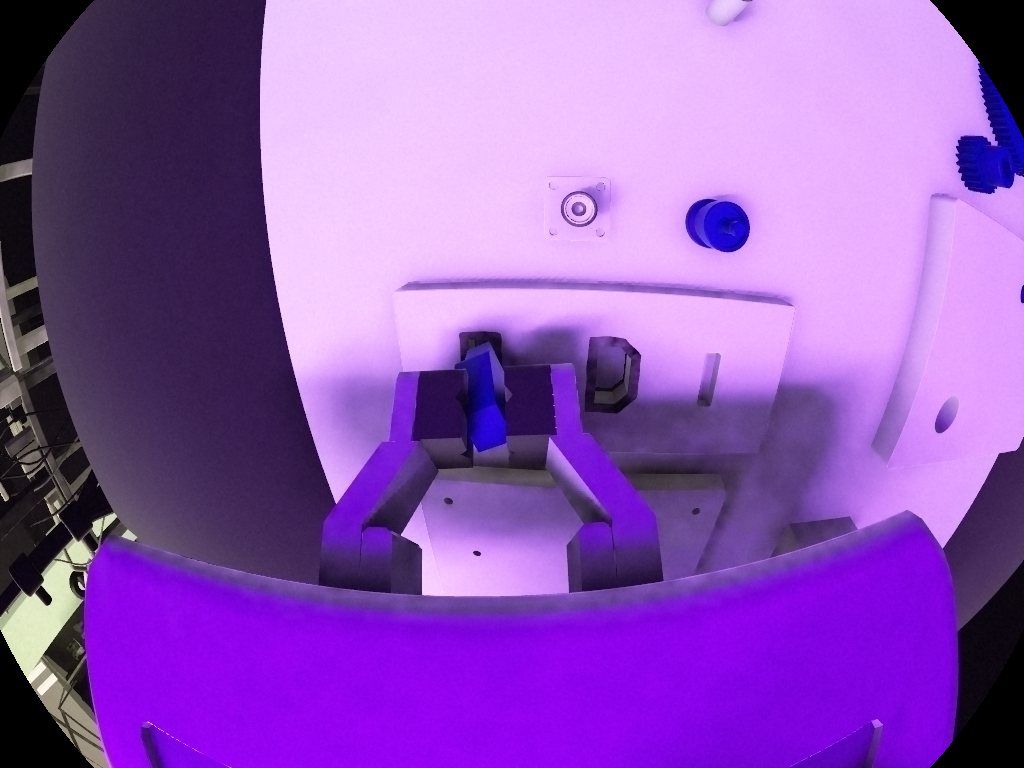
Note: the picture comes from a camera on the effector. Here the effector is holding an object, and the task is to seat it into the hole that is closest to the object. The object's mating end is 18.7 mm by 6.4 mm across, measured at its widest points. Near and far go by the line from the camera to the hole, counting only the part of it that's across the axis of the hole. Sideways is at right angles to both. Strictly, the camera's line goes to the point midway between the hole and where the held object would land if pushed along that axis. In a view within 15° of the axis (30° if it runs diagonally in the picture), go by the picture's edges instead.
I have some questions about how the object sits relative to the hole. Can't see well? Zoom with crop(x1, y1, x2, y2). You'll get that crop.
crop(410, 290, 590, 470)
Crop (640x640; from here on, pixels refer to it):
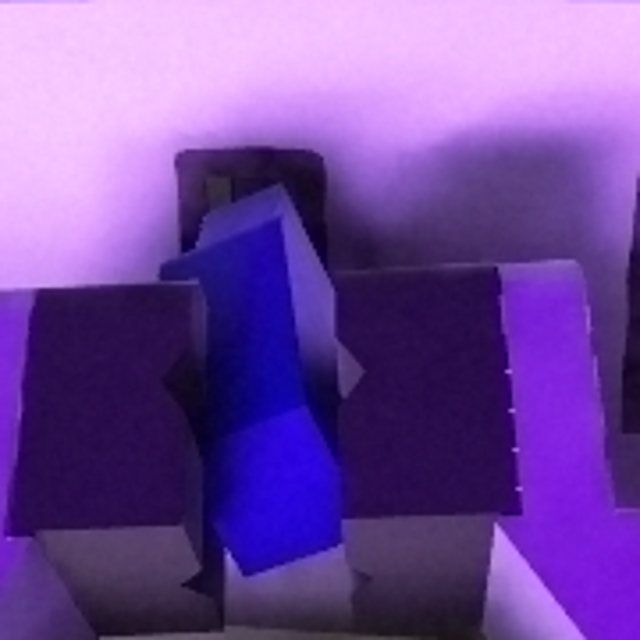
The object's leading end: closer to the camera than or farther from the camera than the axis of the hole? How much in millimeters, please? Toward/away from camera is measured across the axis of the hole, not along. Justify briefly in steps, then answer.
Leading end at (295, 302), hole at (256, 290)
Gap along the axis ≈ 4.2 mm
Pushed straight in, it lands at (304, 280)
Its miss has a component of 29.3 px closer to the camera
Scale that way ≈ 11.18 px/mm
Offset = 29.3 / 11.18 = 2.6 mm
=> closer, 2.6 mm
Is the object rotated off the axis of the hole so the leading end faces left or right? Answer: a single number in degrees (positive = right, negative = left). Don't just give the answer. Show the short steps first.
Leading end at (295, 302)
20 mm back along its center line: (280, 436)
If it were straight, that would be at (240, 432)
The difference has a component of 37.5 px right
At about 15.56 px/mm, that's 37.5 / 15.56 = 2.4 mm
Its tail end leans asin(2.4 / 20) = 7° that way, so its leading end points left
=> -7
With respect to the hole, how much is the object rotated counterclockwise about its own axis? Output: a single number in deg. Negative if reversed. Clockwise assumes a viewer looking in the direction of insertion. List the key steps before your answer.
Across its leading end, its midline runs from (257, 316) to (332, 287)
Matched to the hole, that would run from (253, 303) to (336, 301)
So it's rolled about 22° counterclockwise
=> 22
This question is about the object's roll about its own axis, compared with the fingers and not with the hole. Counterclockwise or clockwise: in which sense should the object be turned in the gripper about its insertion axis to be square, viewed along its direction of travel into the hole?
Clockwise
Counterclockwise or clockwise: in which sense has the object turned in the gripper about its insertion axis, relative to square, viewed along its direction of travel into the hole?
Counterclockwise
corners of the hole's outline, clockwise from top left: (202, 175), (296, 176), (307, 399), (219, 395)
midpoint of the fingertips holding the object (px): (276, 307)
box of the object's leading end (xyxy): [204, 182, 381, 413]
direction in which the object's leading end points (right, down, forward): [0.00, -0.45, 0.89]
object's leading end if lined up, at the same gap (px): (245, 312)
